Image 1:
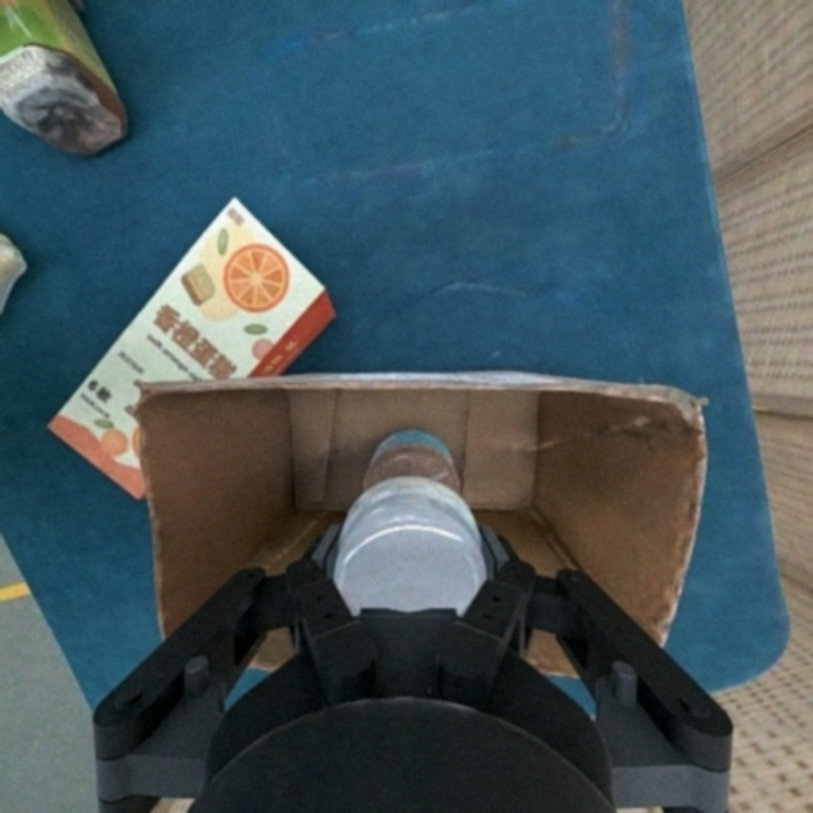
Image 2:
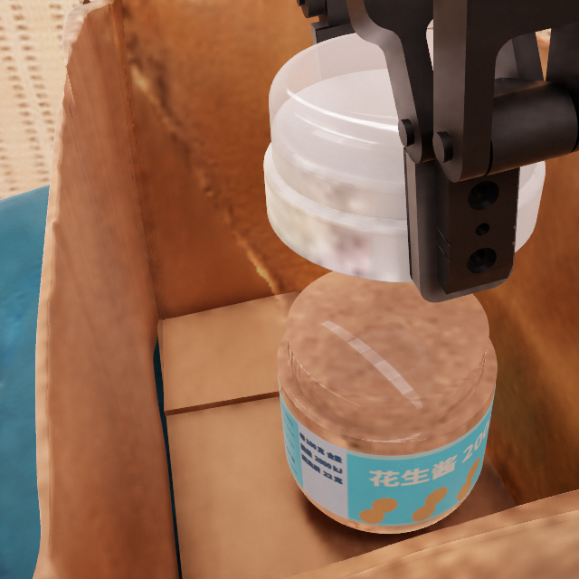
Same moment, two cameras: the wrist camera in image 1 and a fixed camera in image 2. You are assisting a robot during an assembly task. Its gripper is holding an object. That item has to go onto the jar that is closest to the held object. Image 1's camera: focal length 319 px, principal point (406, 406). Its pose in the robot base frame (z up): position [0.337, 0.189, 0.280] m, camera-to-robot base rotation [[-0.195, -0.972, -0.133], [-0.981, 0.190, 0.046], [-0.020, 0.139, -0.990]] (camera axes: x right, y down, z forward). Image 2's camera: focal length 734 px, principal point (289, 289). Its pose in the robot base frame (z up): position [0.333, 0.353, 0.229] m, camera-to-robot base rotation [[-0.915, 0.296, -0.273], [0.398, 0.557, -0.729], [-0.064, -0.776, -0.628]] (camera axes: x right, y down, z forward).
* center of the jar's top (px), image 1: (411, 500)
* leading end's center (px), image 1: (410, 539)
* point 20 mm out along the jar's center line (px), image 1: (411, 514)
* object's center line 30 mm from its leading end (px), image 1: (410, 578)
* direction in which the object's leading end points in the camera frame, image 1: [0.01, -0.16, 0.99]
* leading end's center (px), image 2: (398, 202)
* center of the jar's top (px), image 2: (386, 321)
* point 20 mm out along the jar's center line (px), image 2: (387, 269)
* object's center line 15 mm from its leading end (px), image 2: (401, 151)
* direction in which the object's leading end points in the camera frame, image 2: [0.04, 0.78, 0.62]
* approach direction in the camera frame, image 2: [0.06, 0.78, 0.63]
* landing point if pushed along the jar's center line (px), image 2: (394, 321)
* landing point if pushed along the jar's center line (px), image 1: (410, 503)

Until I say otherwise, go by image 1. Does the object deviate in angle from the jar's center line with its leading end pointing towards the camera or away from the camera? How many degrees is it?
towards, 1°

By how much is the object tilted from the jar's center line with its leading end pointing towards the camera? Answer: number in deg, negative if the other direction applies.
1

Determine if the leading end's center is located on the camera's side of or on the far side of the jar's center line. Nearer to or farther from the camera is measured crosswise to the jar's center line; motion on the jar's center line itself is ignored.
far side

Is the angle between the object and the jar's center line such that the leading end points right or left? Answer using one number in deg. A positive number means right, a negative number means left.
0

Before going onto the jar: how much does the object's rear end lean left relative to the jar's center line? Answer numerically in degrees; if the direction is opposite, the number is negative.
0
